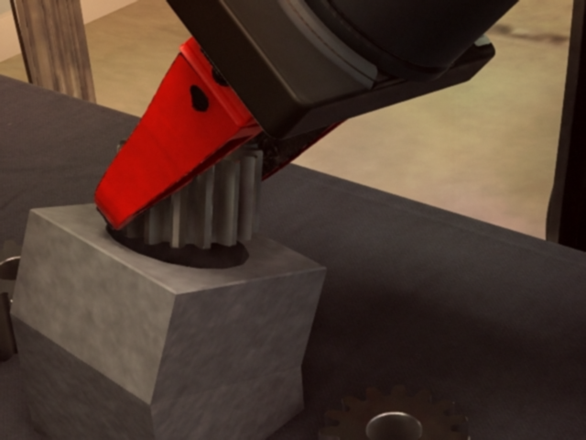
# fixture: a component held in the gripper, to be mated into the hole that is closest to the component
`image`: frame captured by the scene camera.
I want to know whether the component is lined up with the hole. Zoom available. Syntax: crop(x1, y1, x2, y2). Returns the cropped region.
crop(40, 80, 310, 350)
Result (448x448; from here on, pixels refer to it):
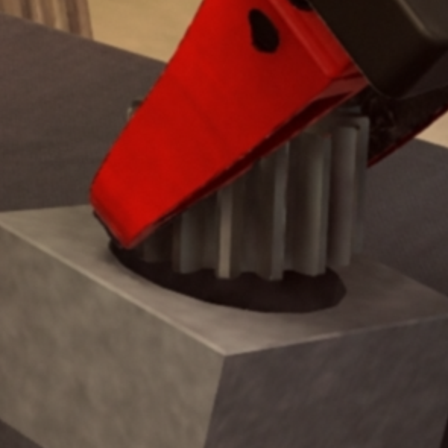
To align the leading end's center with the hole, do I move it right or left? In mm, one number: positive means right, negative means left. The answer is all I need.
-1.9
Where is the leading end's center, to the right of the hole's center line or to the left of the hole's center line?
Right
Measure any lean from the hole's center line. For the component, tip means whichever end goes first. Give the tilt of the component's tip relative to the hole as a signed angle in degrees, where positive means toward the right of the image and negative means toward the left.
+10°
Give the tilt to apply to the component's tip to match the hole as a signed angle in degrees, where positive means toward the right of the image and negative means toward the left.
-10°
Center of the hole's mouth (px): [228, 265]
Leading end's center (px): [244, 245]
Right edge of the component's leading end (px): [362, 251]
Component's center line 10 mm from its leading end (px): [246, 191]
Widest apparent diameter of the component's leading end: 235 px
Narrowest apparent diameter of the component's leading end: 68 px
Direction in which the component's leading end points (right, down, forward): [-0.06, 0.96, 0.28]
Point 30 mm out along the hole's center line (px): [264, 107]
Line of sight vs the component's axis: 73°
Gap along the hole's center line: 4.2 mm
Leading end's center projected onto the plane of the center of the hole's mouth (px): [238, 266]
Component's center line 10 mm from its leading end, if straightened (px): [256, 193]
